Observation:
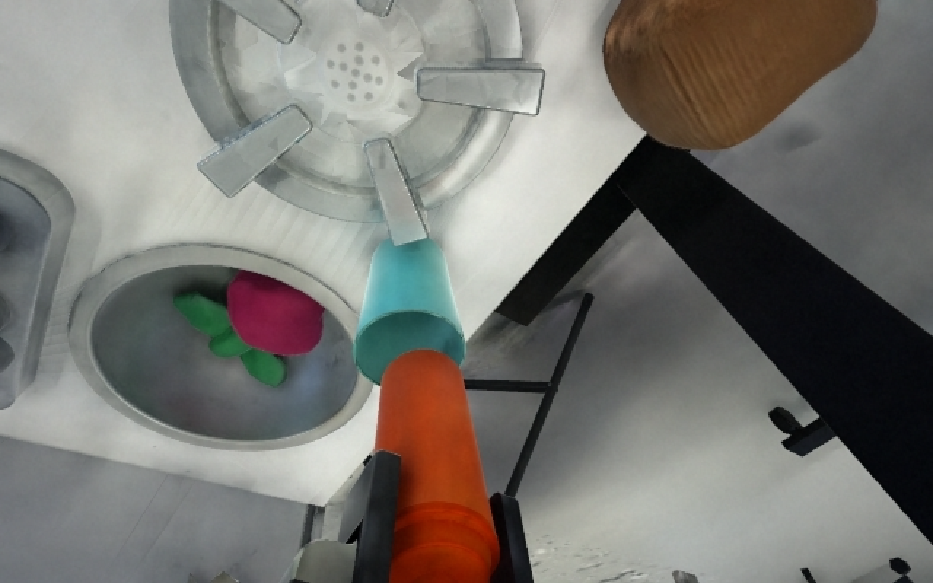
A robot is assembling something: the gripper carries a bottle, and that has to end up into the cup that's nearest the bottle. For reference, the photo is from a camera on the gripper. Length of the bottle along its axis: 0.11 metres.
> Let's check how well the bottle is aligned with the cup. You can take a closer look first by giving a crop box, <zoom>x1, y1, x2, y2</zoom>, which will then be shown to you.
<zoom>160, 103, 640, 583</zoom>
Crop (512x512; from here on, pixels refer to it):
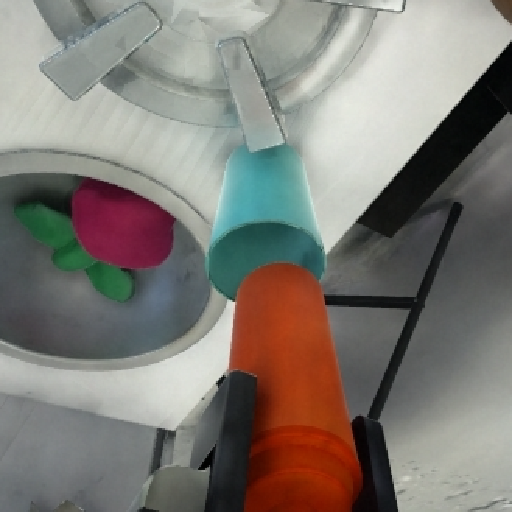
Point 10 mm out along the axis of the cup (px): (267, 285)
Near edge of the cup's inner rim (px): (265, 222)
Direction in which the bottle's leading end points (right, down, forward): [-0.11, -0.35, 0.93]
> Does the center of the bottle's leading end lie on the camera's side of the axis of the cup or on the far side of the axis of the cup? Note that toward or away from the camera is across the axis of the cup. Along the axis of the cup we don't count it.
Far side
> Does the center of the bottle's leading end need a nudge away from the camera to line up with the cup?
No
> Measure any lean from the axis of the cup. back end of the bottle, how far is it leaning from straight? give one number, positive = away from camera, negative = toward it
-16°
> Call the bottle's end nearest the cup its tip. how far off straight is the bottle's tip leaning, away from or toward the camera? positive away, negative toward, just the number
+16°
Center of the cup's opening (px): (266, 267)
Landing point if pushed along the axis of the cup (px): (279, 281)
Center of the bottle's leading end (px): (279, 299)
